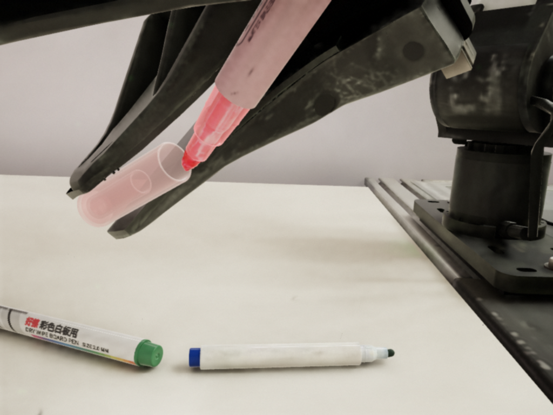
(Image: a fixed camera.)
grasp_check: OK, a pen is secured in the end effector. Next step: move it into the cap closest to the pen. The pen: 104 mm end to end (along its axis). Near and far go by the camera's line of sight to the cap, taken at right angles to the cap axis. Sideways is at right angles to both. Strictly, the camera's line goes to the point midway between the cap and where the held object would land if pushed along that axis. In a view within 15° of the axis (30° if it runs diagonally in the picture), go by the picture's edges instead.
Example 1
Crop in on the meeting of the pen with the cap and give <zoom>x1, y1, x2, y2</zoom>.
<zoom>90, 90, 270, 270</zoom>
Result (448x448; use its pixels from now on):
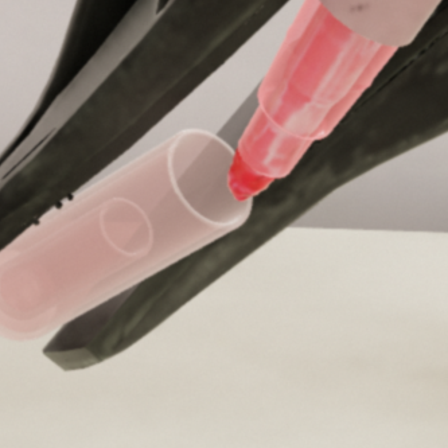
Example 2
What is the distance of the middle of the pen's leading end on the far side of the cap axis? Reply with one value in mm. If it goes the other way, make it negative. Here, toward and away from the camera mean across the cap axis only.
-7.7
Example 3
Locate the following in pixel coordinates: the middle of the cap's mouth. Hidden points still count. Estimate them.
[211, 178]
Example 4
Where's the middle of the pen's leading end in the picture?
[235, 196]
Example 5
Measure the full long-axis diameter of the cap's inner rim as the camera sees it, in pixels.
96
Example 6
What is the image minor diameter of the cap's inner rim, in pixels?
63
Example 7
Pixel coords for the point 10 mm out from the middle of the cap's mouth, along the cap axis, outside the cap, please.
[270, 144]
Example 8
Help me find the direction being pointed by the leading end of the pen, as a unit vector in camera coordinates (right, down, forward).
[-0.55, 0.64, 0.54]
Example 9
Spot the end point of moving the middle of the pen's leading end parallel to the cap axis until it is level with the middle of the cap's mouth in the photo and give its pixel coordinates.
[183, 224]
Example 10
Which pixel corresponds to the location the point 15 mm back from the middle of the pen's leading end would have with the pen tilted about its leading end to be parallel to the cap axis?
[335, 140]
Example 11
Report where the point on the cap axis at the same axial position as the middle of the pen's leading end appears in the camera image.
[261, 149]
